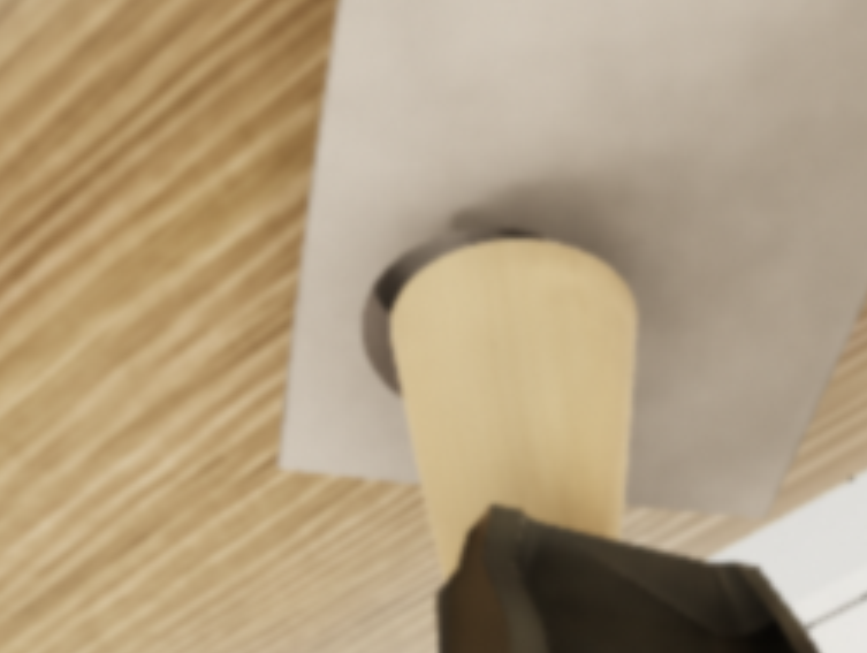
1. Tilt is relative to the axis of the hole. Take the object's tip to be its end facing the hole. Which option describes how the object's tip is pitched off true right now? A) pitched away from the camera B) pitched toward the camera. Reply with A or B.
B
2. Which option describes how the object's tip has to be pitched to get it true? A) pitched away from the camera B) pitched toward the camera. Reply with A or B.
A
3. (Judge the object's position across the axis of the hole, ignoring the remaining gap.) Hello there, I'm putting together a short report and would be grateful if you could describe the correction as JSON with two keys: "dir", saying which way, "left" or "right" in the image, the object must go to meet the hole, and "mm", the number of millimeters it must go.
{"dir": "left", "mm": 3}
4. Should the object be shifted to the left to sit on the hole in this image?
Yes
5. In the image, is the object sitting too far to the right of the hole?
Yes
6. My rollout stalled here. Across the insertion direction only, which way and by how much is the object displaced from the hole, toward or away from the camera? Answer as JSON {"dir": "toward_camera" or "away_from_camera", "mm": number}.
{"dir": "toward_camera", "mm": 5}
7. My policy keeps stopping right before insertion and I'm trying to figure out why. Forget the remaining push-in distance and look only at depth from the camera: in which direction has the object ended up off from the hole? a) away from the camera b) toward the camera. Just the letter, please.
b
